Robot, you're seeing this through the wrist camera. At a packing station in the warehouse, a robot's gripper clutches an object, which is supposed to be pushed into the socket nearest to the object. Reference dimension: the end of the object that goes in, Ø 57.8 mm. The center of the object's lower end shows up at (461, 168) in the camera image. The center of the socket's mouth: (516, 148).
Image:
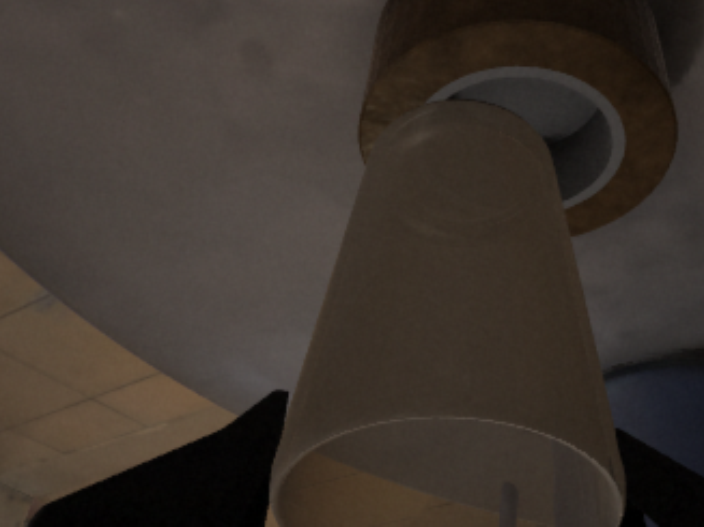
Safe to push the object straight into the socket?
Not yet. Swing the object's back end 7° farther from the camera, pivoting on its leading end. Shift the object 1.66 cm right and 0.52 cm farther from the camera. Then push it straight in.
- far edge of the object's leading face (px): (461, 232)
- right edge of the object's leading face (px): (550, 169)
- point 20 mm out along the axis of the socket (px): (517, 198)
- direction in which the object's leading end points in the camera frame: [0.00, -0.60, 0.80]
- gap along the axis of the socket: 1.37 cm
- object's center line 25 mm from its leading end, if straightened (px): (457, 237)
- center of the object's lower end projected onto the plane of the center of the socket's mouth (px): (462, 135)
